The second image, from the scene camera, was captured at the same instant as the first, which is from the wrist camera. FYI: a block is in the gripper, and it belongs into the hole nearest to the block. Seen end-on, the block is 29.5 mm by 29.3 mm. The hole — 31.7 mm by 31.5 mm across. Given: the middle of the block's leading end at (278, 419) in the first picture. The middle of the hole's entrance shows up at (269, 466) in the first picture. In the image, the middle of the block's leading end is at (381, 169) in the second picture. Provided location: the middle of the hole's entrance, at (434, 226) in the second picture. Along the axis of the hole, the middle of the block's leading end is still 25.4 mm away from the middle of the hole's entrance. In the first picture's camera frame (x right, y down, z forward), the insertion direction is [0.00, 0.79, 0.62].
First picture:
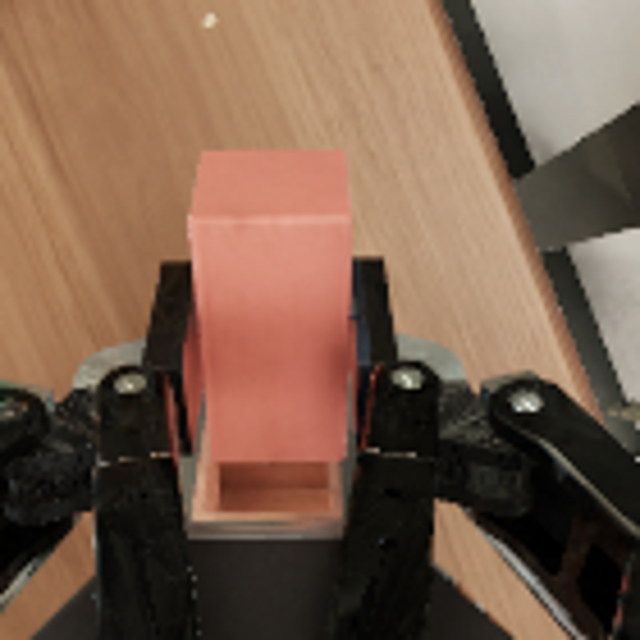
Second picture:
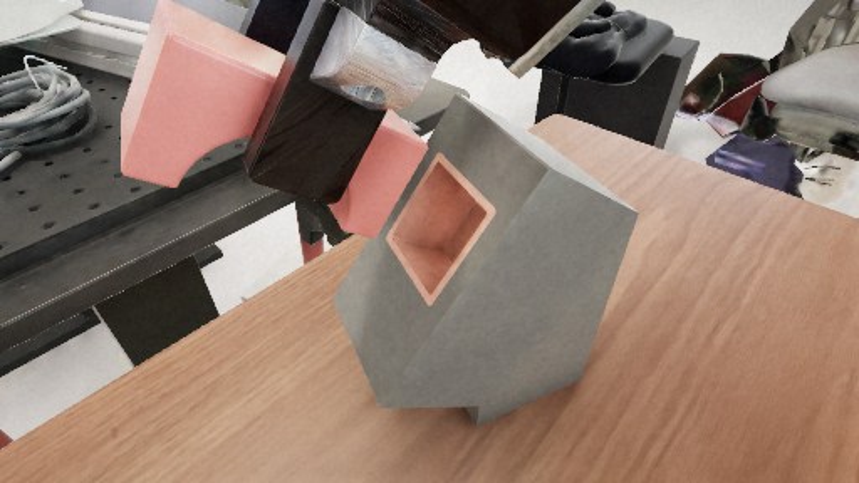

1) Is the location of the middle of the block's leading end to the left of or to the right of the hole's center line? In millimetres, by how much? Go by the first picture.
right, 2.7 mm

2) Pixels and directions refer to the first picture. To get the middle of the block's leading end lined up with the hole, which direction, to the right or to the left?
left

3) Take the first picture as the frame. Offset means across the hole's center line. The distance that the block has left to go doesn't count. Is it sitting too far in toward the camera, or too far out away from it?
Too far in toward the camera

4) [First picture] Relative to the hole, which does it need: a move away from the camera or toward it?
away

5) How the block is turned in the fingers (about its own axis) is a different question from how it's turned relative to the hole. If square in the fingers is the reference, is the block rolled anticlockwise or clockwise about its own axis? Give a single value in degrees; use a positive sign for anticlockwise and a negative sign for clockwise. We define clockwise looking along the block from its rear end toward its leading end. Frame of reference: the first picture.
0

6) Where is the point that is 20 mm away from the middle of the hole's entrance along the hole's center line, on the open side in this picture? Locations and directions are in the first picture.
(266, 407)

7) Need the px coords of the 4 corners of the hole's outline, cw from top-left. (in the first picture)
(212, 425), (329, 424), (331, 512), (202, 513)

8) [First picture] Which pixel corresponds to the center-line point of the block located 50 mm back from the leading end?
(272, 227)

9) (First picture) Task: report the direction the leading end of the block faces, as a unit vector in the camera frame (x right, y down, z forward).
[-0.01, 0.79, 0.62]

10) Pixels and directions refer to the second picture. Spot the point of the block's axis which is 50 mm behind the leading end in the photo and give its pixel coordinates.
(192, 100)

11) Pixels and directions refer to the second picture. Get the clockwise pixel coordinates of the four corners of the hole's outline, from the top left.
(438, 160), (488, 213), (430, 296), (391, 236)

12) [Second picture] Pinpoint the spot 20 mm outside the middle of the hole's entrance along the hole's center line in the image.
(383, 210)

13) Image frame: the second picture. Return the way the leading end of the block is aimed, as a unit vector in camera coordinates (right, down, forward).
[0.75, 0.20, 0.64]

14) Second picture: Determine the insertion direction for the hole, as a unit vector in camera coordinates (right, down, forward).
[0.74, 0.20, 0.64]

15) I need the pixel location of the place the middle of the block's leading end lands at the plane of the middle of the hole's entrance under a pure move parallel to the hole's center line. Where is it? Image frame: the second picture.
(447, 193)

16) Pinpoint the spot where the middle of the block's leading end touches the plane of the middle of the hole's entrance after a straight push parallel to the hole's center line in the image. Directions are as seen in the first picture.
(281, 496)

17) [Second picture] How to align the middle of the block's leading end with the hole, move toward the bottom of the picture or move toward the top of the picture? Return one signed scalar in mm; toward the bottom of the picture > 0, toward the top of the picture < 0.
+11.0

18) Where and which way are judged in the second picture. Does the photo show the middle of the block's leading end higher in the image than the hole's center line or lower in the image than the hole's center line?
higher
